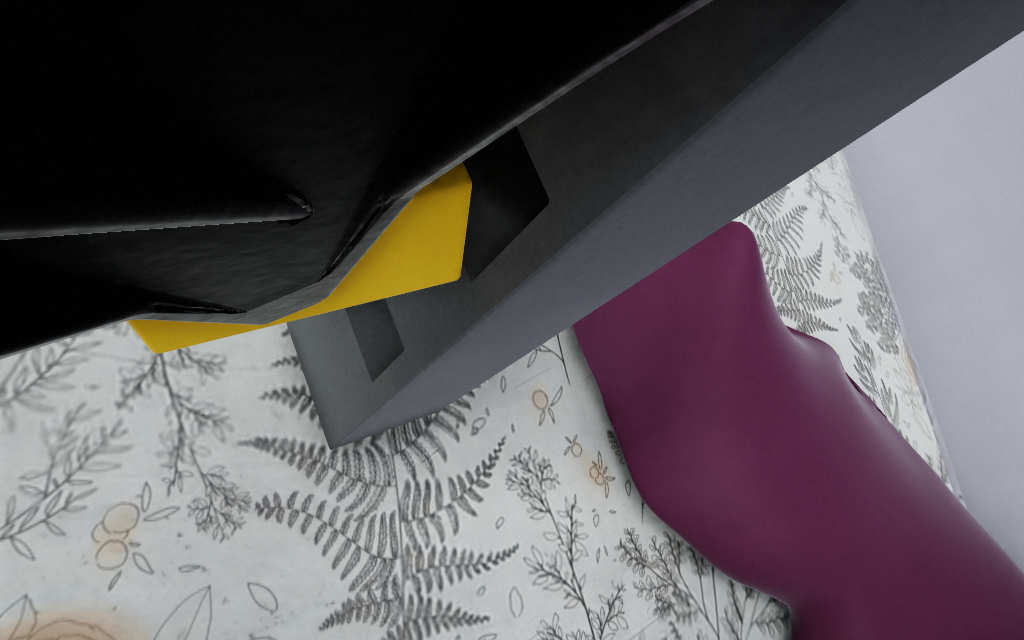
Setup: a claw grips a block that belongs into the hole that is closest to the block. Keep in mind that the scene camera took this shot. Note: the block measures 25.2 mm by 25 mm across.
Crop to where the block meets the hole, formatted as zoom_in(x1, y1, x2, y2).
zoom_in(280, 0, 710, 430)
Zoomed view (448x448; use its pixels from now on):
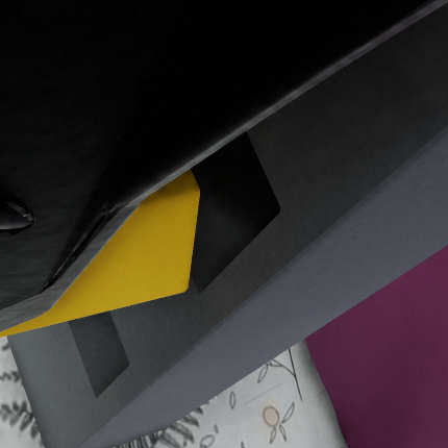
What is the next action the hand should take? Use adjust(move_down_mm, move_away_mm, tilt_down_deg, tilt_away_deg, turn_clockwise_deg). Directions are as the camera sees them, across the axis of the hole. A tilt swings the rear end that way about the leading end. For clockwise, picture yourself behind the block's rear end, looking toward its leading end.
adjust(-0.5, -0.3, -4, -16, 13)
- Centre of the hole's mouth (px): (202, 179)
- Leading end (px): (169, 186)
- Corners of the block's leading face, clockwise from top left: (147, 67), (203, 190), (189, 292), (145, 183)
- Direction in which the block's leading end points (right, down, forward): [0.92, -0.25, 0.30]
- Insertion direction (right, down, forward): [0.80, -0.23, 0.55]
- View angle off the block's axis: 76°
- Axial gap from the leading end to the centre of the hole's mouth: 6.2 mm
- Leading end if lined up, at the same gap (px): (170, 183)
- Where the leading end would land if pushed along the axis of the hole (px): (201, 182)
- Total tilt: 16°
